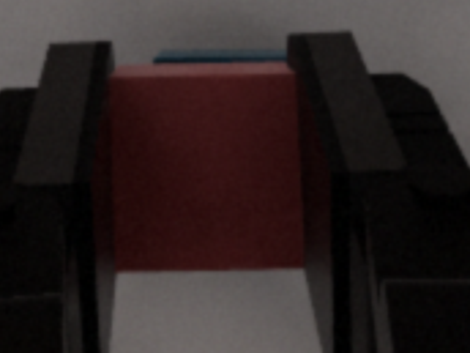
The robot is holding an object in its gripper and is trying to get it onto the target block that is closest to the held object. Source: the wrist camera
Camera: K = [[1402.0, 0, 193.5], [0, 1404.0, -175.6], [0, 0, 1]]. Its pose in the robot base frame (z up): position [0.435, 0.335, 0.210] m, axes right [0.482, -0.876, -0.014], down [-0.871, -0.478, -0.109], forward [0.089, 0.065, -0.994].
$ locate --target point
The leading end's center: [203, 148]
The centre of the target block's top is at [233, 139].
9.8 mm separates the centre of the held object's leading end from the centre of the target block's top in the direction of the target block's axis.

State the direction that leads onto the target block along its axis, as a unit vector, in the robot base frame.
[0.00, 0.00, -1.00]

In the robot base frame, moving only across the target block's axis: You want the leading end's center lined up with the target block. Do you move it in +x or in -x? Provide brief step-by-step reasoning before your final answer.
Move right ≈ 3.7 mm, along [0.48, -0.88, 0.00]
Move down in the image ≈ 0.1 mm, along [-0.88, -0.48, 0.00]
x: 3.7 × 0.48 + 0.1 × -0.88 = 1.7 mm
Answer: +x

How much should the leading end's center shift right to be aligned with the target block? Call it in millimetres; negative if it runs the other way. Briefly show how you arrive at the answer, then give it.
Leading end at [203, 148], target block at [233, 139]
Gap along the axis ≈ 9.8 mm
Pushed straight on, it lands at [204, 139]
Its miss has a component of 29.6 px left
Scale that way ≈ 8.05 px/mm
Offset = 29.6 / 8.05 = 3.7 mm
Answer: 3.7

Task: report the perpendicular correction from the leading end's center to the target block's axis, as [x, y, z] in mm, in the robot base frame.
[1.7, -3.3, 0.0]

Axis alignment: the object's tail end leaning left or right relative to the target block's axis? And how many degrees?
Right, 1 degree

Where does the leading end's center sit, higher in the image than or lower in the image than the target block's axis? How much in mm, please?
Higher, 0.1 mm

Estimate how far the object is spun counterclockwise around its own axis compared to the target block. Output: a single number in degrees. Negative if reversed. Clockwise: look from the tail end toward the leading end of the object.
1

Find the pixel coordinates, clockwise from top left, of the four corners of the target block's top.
[151, 56], [314, 55], [317, 223], [152, 224]

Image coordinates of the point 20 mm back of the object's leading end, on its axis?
[204, 172]

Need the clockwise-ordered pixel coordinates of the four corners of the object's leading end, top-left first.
[116, 64], [288, 61], [292, 233], [118, 236]

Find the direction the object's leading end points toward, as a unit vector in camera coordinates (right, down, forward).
[0.00, 0.11, 0.99]
